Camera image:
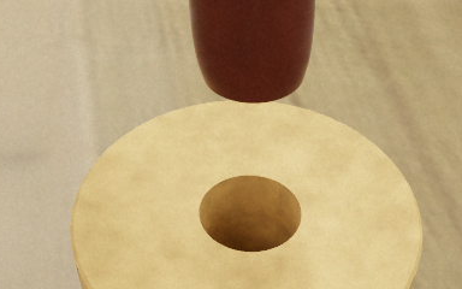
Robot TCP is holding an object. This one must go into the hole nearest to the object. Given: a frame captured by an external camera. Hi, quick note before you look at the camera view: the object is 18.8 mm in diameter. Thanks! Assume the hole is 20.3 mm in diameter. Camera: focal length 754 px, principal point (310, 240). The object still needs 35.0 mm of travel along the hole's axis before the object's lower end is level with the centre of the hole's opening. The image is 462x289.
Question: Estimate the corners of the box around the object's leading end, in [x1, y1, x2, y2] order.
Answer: [201, 48, 305, 106]
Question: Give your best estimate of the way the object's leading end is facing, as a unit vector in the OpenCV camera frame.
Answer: [-0.04, 0.70, 0.72]
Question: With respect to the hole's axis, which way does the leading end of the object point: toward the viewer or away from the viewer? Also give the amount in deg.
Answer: 5 degrees toward
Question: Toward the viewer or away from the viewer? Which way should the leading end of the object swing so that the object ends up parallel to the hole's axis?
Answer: away
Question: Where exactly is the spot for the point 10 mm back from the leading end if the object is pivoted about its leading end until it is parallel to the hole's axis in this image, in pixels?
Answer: (255, 22)
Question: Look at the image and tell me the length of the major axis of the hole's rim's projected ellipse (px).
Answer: 102
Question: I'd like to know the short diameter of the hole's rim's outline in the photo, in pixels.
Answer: 76
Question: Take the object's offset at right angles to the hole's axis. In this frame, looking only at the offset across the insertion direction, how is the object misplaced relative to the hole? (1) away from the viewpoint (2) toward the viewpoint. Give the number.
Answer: 2
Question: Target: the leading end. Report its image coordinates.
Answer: (253, 75)
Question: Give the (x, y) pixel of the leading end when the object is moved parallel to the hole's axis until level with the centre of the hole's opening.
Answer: (248, 218)
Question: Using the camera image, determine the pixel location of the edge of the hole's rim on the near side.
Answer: (249, 251)
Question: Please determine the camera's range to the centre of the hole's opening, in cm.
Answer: 15.0 cm
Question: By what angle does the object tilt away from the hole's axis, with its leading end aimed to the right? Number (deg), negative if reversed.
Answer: 3
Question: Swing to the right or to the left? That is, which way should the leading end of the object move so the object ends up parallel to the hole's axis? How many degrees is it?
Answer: 3 degrees left
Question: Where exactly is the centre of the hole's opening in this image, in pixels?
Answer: (250, 212)
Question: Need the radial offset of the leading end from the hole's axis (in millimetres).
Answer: 1.7
